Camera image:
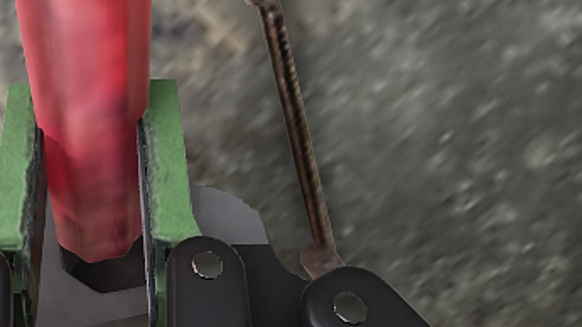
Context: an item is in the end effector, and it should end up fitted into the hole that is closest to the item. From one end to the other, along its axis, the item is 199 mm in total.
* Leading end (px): (99, 225)
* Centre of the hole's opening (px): (112, 238)
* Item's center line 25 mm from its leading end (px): (94, 166)
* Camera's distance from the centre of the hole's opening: 14.8 cm
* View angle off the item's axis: 32°
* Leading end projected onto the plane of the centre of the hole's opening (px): (99, 229)
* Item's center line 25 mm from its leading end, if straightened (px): (92, 170)
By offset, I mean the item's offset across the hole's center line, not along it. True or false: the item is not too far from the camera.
False
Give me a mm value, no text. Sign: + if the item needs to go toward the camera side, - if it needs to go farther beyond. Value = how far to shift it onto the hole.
3.0
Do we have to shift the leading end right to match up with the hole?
Yes
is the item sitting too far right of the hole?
no
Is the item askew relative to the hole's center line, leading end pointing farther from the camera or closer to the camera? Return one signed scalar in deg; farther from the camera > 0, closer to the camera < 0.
-2
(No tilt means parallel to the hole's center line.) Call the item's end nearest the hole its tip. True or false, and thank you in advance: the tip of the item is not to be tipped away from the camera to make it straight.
False
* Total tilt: 2°
